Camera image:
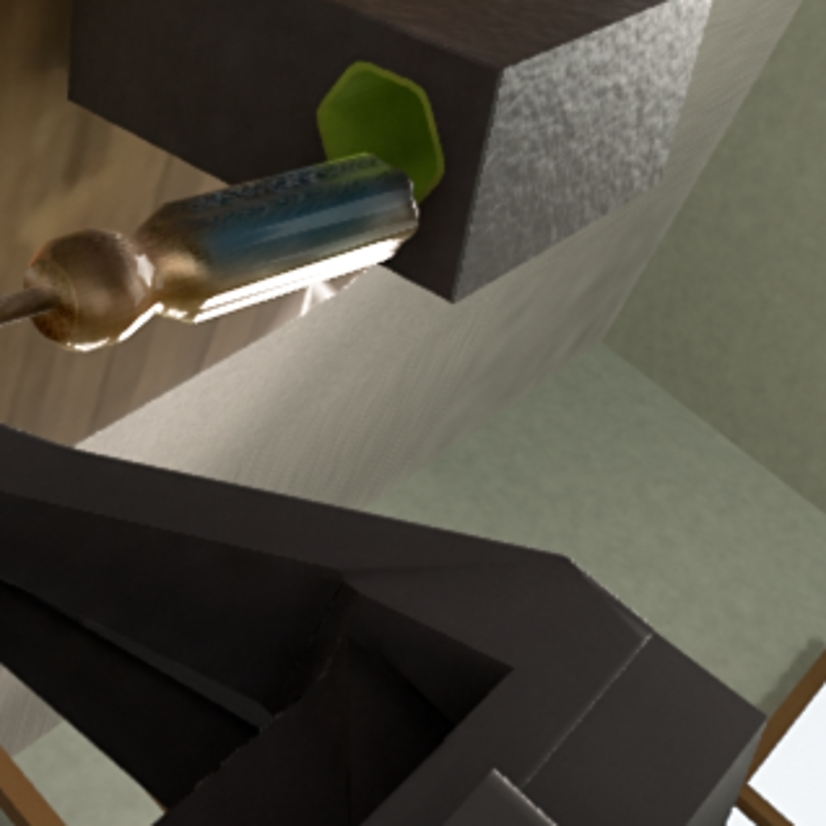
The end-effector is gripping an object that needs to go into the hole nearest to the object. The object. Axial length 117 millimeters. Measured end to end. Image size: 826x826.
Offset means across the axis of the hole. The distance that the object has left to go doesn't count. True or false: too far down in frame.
True
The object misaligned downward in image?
Yes
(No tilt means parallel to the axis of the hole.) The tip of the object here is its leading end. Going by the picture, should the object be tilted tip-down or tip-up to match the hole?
tip-up
